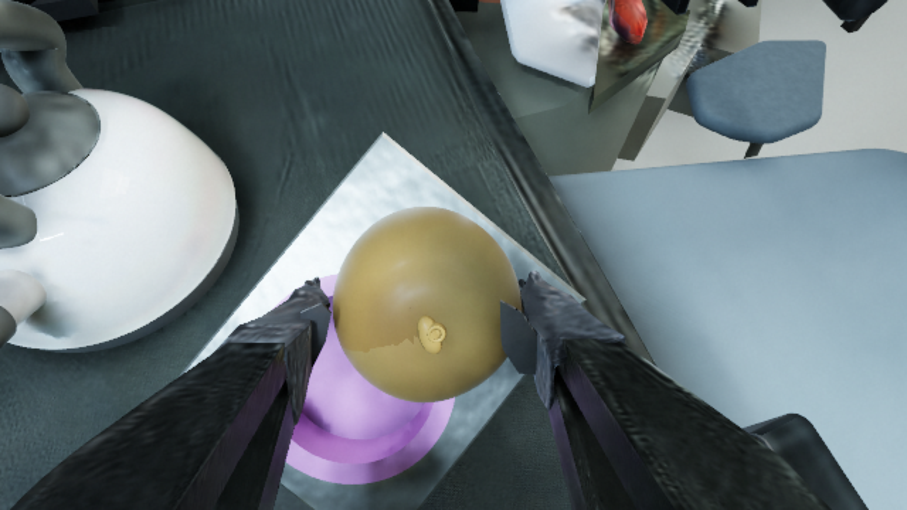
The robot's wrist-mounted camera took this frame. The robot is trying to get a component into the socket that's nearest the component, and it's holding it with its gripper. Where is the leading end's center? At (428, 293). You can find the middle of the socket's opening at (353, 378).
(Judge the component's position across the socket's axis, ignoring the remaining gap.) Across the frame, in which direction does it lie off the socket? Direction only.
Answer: right
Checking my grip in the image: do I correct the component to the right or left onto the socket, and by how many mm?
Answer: Left, 21.5 mm
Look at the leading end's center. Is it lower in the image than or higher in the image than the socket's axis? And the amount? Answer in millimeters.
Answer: Higher, 25.8 mm
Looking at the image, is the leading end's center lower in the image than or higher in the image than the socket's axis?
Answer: Higher
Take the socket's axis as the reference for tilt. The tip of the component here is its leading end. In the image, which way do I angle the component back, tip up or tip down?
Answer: Tip down
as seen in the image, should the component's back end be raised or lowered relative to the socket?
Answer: it should be raised.
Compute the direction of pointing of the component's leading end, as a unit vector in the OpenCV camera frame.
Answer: [-0.07, -0.19, 0.98]
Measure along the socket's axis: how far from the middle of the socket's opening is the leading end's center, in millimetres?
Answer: 14.6 mm
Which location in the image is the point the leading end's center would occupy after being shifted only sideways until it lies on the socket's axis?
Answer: (346, 391)
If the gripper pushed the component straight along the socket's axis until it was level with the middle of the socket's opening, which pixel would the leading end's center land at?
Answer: (427, 289)
